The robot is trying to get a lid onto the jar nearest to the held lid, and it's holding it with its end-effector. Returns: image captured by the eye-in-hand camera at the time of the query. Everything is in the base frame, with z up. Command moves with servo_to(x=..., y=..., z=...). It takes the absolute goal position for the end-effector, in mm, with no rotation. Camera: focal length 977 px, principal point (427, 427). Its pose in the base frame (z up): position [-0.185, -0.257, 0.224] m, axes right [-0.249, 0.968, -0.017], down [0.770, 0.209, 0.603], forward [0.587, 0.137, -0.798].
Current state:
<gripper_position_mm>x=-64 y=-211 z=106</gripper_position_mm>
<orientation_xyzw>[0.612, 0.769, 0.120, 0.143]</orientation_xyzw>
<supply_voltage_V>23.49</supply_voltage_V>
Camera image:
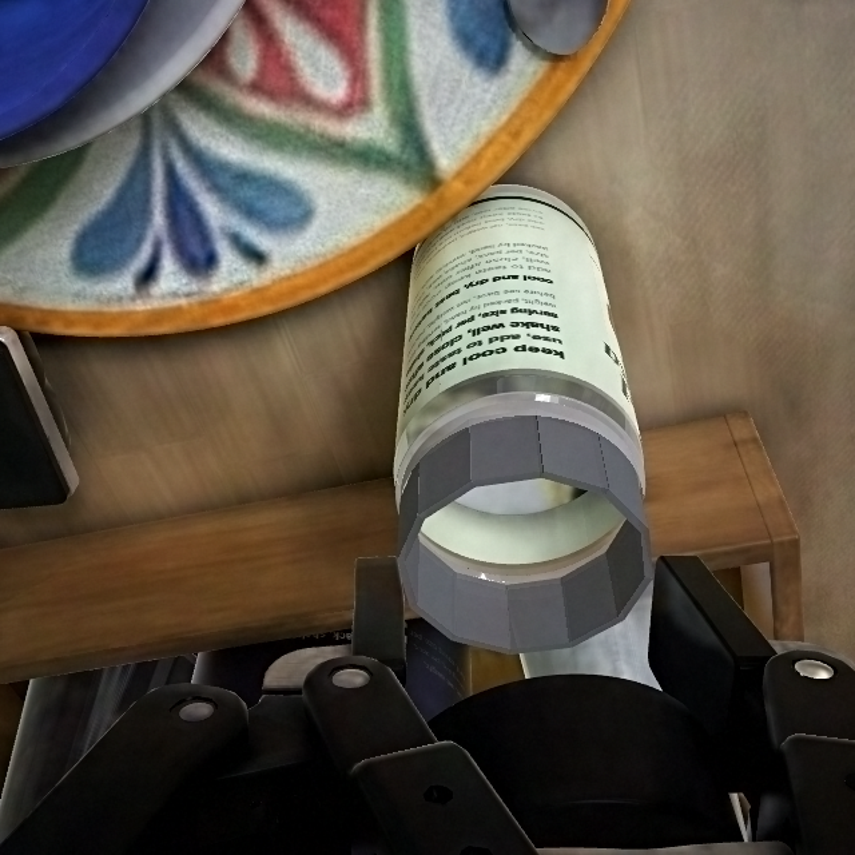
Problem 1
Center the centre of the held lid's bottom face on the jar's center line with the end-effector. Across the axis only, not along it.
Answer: servo_to(x=-75, y=-216, z=106)
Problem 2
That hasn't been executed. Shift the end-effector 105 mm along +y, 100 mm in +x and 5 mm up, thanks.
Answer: servo_to(x=36, y=-106, z=111)
